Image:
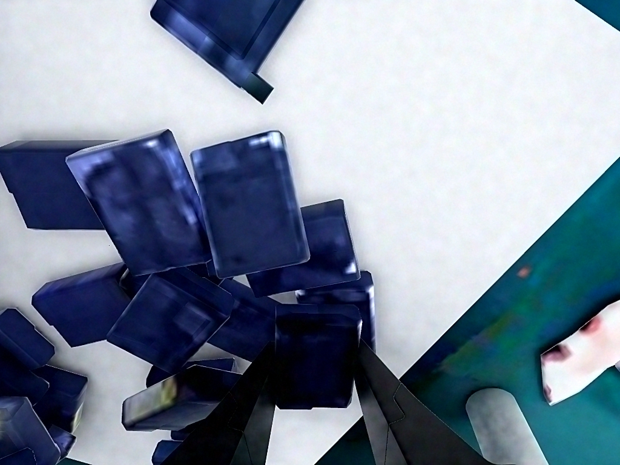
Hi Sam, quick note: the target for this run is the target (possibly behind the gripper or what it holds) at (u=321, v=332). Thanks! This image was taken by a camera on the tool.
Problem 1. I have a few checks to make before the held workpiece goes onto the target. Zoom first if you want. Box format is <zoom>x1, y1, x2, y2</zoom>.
<zoom>250, 260, 400, 410</zoom>
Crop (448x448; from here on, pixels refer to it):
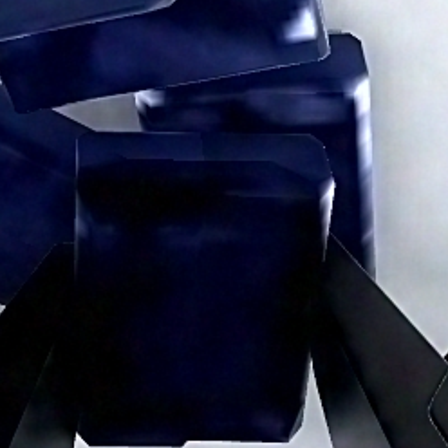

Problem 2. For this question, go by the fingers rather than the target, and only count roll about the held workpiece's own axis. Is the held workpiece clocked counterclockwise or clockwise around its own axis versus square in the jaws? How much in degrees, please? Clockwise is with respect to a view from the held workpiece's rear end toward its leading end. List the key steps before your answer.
Across its leading end, its midline runs from (75, 258) to (301, 259)
Square in the fingers, that would run from (75, 267) to (302, 249)
So it's rolled about 6° clockwise
So: clockwise, 6°

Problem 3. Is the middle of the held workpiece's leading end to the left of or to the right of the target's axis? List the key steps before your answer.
Leading end at (189, 258), target at (212, 218)
Gap along the axis ≈ 6.3 mm
Pushed straight on, it lands at (190, 226)
Its miss has a component of 21.6 px left
Scale that way ≈ 6.59 px/mm
Offset = 21.6 / 6.59 = 3.3 mm
So: left

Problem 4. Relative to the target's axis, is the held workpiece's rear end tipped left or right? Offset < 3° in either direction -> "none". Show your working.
Leading end at (189, 258)
10 mm back along its center line: (193, 309)
If it were straight, that would be at (186, 314)
The difference has a component of 6.5 px right
At about 7.21 px/mm, that's 6.5 / 7.21 = 0.9 mm
Its rear end leans asin(0.9 / 10) = 5° that way, so its leading end points left
So: right

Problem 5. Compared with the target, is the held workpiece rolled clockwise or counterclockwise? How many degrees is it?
clockwise, 9°

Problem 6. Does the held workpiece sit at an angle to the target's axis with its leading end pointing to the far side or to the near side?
far side

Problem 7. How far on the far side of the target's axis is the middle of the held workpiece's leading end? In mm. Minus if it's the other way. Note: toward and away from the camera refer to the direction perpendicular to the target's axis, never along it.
1.9

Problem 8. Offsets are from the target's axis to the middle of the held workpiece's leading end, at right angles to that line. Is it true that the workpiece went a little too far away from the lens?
Yes

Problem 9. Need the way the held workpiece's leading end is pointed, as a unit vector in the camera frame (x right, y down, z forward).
[-0.05, -0.41, 0.91]

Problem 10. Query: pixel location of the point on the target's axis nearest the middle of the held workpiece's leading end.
(211, 250)
